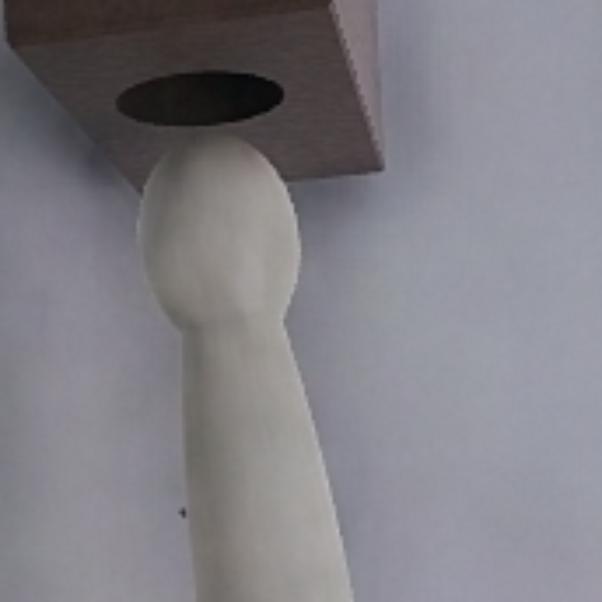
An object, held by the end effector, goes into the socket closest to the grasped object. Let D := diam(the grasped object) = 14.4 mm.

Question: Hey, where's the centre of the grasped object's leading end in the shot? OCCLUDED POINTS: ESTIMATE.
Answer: (202, 135)
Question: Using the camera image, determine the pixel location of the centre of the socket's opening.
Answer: (200, 100)
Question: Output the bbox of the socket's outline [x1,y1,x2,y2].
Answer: [115, 71, 284, 126]
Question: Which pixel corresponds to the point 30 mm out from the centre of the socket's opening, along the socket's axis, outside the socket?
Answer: (217, 427)
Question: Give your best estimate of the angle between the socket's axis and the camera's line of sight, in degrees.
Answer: 72.1°
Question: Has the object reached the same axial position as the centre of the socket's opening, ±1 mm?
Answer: no
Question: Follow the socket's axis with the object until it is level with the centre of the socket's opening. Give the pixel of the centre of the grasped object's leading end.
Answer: (199, 92)
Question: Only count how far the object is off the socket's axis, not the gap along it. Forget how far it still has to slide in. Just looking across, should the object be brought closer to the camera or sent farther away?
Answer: farther away
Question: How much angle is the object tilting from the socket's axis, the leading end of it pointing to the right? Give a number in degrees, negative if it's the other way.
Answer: -5.7
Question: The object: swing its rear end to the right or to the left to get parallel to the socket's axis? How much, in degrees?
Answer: left, 5.7°
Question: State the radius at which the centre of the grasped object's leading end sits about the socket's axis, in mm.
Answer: 2.3 mm
